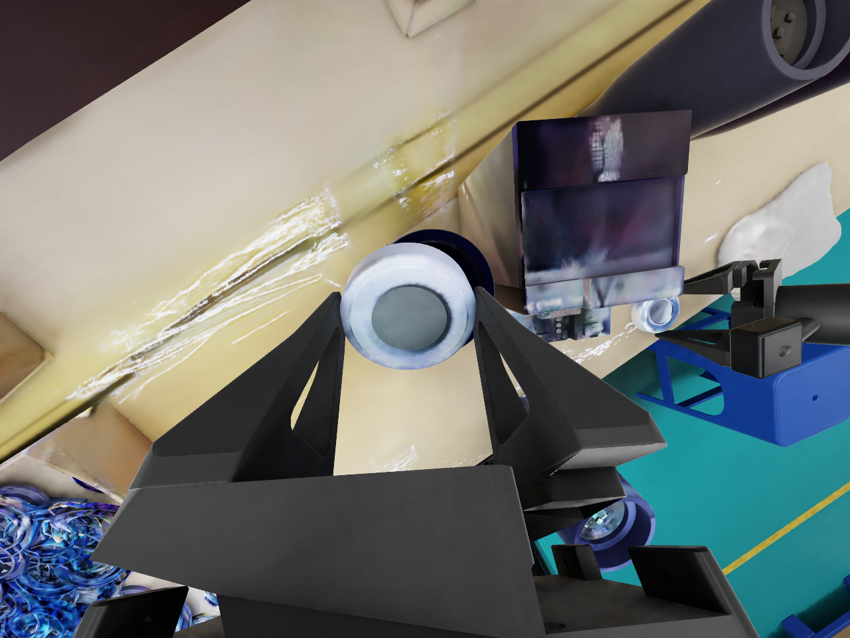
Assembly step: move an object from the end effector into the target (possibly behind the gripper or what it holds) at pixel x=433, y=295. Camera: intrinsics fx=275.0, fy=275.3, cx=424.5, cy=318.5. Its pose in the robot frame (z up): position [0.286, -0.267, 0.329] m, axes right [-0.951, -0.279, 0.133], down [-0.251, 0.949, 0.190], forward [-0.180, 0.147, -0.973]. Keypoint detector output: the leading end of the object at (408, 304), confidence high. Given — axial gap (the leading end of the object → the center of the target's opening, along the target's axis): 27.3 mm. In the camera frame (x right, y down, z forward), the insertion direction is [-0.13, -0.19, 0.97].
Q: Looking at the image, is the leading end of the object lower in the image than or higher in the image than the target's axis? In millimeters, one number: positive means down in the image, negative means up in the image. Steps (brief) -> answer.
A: Leading end at (408, 304), target at (433, 295)
Gap along the axis ≈ 27.3 mm
Pushed straight in, it lands at (405, 297)
Its miss has a component of 2.1 px down in the image
Scale that way ≈ 1.72 px/mm
Offset = 2.1 / 1.72 = 1.2 mm
Answer: +1.2
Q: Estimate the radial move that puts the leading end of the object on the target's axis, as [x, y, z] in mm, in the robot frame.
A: [-15.8, -5.9, 0.0]
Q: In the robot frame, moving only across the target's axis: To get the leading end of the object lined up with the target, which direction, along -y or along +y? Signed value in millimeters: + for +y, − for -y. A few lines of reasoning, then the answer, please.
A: Move right ≈ 16.8 mm, along [-0.96, -0.28, 0.00]
Move down in the image ≈ -1.2 mm, along [-0.28, 0.96, 0.00]
y: 16.8 × -0.28 + -1.2 × 0.96 = -5.9 mm
Answer: -5.9
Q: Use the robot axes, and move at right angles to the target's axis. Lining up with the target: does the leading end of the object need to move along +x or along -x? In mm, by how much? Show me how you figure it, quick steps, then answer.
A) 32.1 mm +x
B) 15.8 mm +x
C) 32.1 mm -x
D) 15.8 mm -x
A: Move right ≈ 16.8 mm, along [-0.96, -0.28, 0.00]
Move down in the image ≈ -1.2 mm, along [-0.28, 0.96, 0.00]
x: 16.8 × -0.96 + -1.2 × -0.28 = -15.8 mm
Answer: D
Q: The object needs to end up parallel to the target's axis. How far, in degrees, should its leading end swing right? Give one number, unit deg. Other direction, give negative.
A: -3
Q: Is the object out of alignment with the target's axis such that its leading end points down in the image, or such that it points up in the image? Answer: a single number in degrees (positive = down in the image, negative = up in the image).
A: -22
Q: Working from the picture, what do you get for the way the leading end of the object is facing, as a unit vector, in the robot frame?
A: [0.06, -0.37, -0.93]
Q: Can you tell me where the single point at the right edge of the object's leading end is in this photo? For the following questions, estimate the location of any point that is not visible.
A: (470, 304)
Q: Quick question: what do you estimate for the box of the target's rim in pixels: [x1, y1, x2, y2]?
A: [380, 240, 485, 346]
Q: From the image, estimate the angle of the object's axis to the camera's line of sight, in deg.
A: 30°
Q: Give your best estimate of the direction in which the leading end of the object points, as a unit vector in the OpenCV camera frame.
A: [-0.07, -0.54, 0.84]
